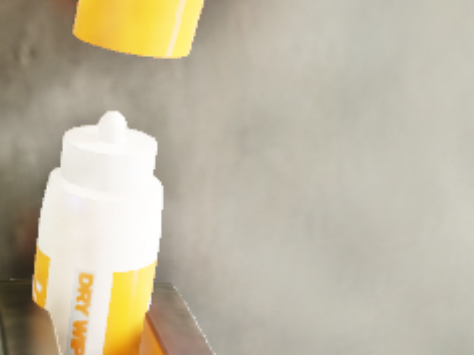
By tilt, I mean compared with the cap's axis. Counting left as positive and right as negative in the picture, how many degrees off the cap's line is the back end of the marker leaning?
-5°

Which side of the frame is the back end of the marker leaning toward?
Right

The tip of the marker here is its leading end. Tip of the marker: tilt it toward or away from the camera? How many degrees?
Away, 2°
